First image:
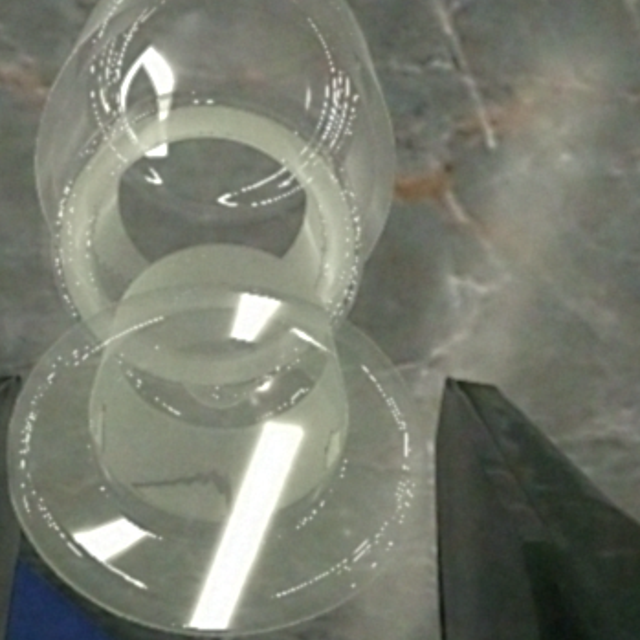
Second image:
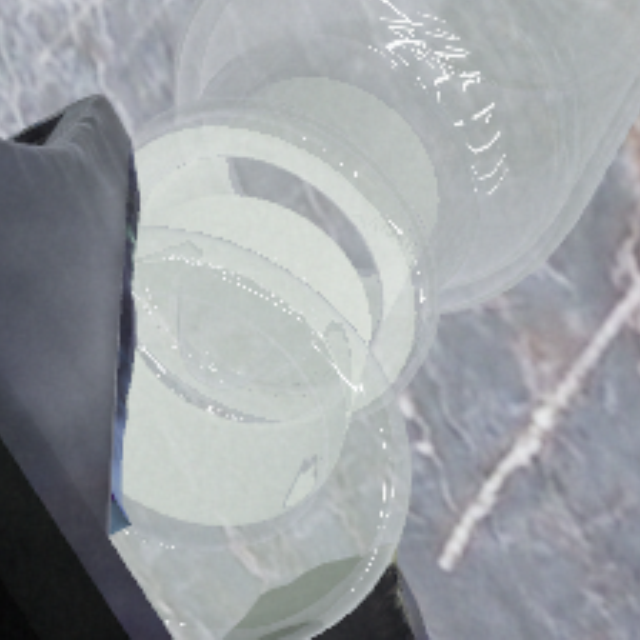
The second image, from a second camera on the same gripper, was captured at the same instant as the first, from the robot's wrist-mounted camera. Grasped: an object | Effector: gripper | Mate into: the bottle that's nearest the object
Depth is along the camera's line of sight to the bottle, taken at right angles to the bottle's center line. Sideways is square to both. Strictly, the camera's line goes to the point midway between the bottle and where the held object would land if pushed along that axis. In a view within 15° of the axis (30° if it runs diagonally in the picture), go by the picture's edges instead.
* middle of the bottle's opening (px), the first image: (207, 249)
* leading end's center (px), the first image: (221, 340)
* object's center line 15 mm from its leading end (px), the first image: (218, 424)
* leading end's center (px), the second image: (243, 312)
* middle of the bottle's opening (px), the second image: (252, 278)
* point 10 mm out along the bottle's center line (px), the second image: (206, 337)
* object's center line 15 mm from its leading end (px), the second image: (193, 403)
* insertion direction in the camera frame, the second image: [0.41, -0.46, 0.78]
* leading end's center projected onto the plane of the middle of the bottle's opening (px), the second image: (294, 245)
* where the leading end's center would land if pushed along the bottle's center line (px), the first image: (224, 301)
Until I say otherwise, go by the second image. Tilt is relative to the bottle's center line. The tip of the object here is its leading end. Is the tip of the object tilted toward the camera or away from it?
away
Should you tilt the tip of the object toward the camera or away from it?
toward
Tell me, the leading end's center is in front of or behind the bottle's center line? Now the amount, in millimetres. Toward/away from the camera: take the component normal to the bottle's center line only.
in front, 6.1 mm
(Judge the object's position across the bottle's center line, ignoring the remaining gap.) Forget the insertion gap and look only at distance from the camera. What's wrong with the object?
Too close to the camera.
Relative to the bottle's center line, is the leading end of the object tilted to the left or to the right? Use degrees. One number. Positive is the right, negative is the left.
-5
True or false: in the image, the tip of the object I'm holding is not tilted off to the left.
False
